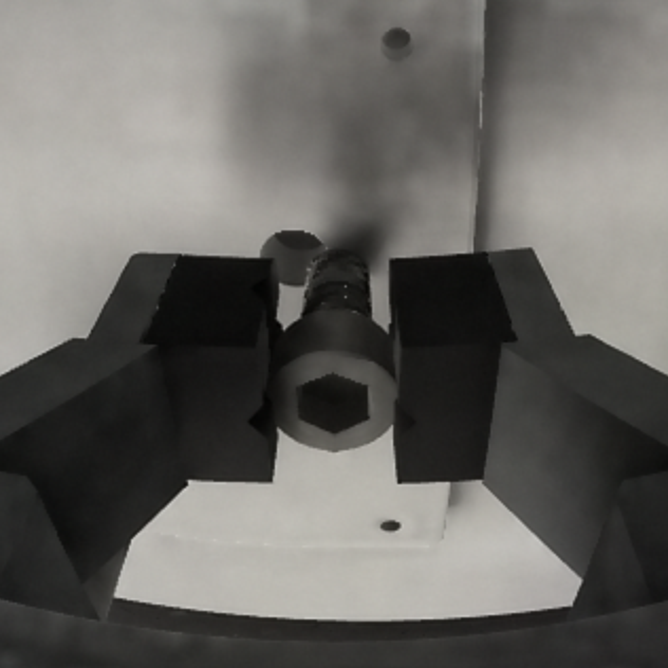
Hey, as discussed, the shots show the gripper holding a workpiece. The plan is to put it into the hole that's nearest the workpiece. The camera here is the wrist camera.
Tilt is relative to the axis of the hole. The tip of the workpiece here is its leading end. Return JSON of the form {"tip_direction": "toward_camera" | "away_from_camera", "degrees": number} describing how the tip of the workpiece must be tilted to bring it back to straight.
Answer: {"tip_direction": "toward_camera", "degrees": 8}
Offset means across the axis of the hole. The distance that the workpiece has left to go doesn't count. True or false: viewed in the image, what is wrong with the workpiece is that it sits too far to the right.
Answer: True
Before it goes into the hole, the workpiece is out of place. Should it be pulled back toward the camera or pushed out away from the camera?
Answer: Pulled back
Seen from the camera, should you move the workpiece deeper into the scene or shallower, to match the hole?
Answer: Shallower
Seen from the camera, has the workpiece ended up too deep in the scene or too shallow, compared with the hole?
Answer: Too deep
